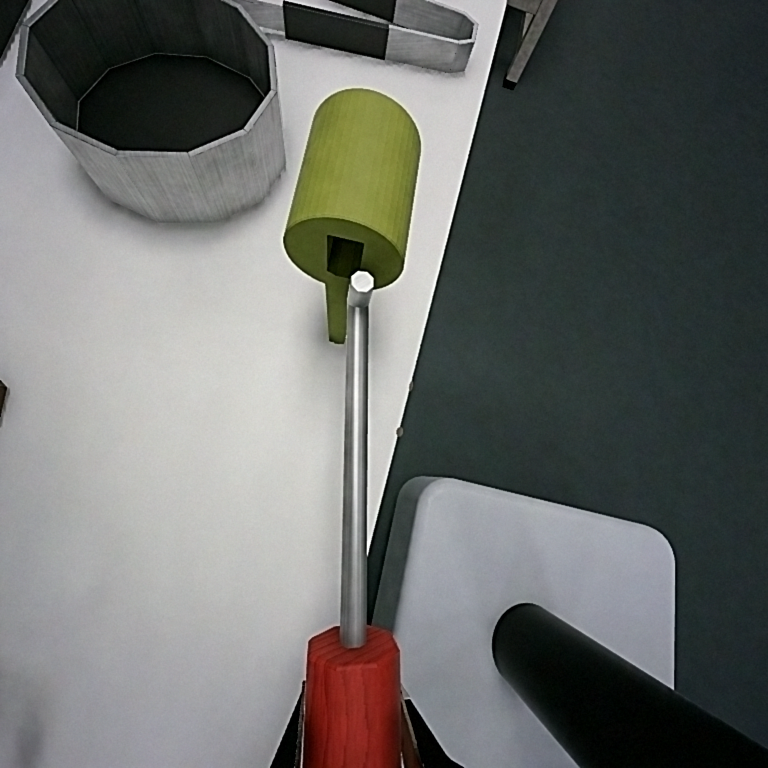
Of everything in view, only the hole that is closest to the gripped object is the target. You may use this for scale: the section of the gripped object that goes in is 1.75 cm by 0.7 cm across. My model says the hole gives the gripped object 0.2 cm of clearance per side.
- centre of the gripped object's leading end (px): (359, 285)
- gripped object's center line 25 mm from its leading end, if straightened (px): (346, 357)

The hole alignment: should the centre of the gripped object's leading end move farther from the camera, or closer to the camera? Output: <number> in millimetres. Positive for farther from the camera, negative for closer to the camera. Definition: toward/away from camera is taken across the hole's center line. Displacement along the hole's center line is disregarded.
-3.3

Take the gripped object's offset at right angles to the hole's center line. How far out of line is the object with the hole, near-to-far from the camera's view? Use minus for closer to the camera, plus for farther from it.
+3.3 mm
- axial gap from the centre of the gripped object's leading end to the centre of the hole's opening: 5.7 mm
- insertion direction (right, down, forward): [0.14, -0.96, 0.26]

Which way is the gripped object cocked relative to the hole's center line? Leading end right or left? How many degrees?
8.5° left
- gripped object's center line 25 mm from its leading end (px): (358, 358)

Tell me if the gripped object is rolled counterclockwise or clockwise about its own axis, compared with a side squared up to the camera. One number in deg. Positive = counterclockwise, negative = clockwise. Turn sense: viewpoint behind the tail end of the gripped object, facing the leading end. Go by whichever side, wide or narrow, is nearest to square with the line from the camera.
-5.4
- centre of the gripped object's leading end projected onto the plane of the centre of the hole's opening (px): (362, 269)
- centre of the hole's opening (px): (344, 259)
